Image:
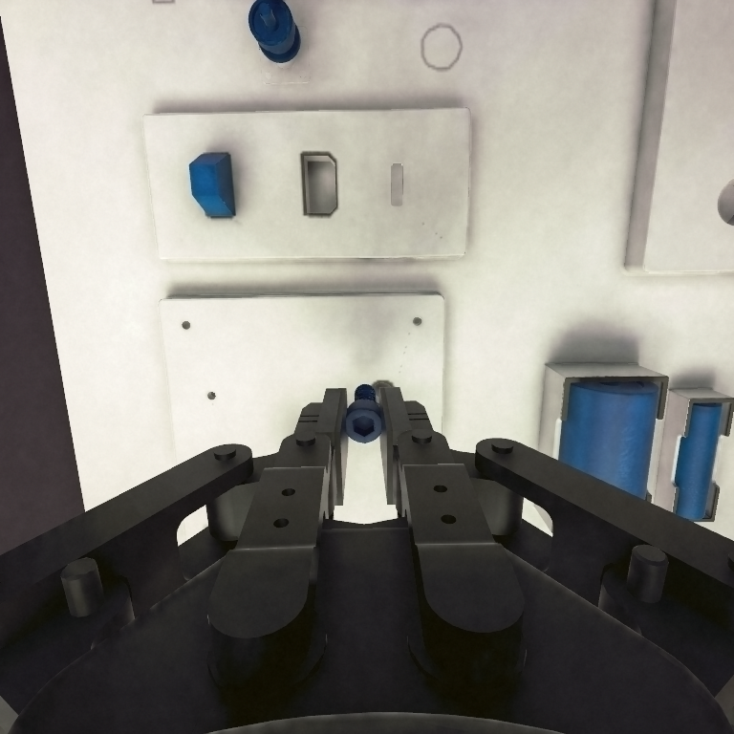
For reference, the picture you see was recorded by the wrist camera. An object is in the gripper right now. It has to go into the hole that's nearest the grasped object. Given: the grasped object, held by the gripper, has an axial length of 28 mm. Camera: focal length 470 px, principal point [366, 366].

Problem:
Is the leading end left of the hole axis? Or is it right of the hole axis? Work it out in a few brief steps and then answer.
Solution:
Leading end at [365, 393], hole at [383, 394]
Gap along the axis ≈ 11.4 mm
Pushed straight in, it lands at [365, 385]
Its miss has a component of 17.5 px left
Scale that way ≈ 2.49 px/mm
Offset = 17.5 / 2.49 = 7.0 mm
So: Left

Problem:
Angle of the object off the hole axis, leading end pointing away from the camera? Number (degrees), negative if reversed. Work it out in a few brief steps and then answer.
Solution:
If it were straight, the object would be seen about 17° from end-on
It's seen about 22° from end-on
Its tail end leans 22 - 17 = 5° farther from the camera, so its leading end points closer to the camera
So: -5

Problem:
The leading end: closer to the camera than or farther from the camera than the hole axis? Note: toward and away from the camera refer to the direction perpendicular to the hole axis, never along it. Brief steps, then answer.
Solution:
Leading end at [365, 393], hole at [383, 394]
Gap along the axis ≈ 11.4 mm
Pushed straight in, it lands at [365, 385]
Its miss has a component of 9.4 px closer to the camera
Scale that way ≈ 2.39 px/mm
Offset = 9.4 / 2.39 = 3.9 mm
So: Closer

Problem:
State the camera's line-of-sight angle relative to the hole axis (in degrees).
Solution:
17

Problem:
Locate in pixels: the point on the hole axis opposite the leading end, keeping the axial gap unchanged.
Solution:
[383, 402]
